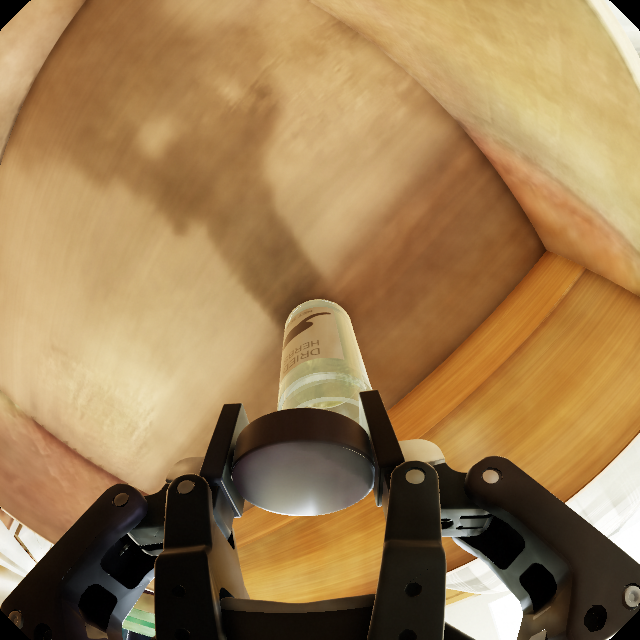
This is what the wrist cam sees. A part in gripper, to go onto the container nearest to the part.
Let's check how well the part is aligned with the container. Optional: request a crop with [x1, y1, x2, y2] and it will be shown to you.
[150, 280, 460, 590]
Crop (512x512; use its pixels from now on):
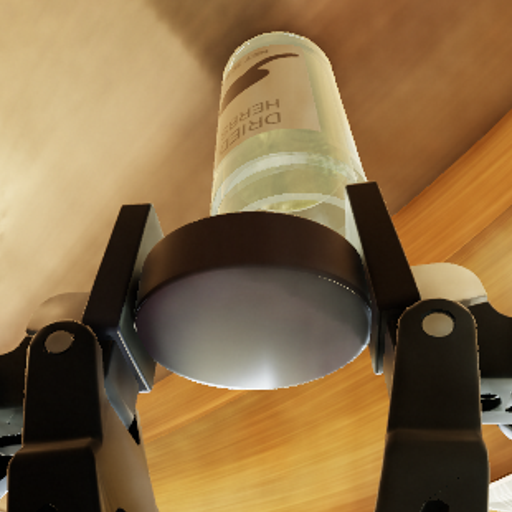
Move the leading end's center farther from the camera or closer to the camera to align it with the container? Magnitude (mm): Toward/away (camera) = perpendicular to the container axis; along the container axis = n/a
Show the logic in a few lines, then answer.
Leading end at (253, 289), container at (296, 252)
Gap along the axis ≈ 18.6 mm
Pushed straight on, it lands at (251, 224)
Its miss has a component of 31.2 px closer to the camera
Scale that way ≈ 2.9 px/mm
Offset = 31.2 / 2.9 = 10.8 mm
=> Farther, 10.8 mm
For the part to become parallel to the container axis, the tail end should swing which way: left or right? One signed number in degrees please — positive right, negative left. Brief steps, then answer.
Leading end at (253, 289)
10 mm back along its center line: (254, 331)
If it were straight, that would be at (255, 331)
The difference has a component of 0.3 px left
At about 5.5 px/mm, that's 0.3 / 5.5 = 0.1 mm
Its tail end leans asin(0.1 / 10) = 1° that way, so its leading end points right
=> 1
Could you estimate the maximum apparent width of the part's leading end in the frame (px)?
225 px
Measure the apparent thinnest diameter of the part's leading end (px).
135 px
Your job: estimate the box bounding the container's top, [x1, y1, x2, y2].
[215, 192, 376, 299]
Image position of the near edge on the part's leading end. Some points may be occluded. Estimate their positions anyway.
(243, 210)
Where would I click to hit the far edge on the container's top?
(297, 299)
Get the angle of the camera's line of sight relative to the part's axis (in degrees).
53 degrees
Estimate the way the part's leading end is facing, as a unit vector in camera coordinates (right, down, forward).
[-0.06, -0.45, 0.89]
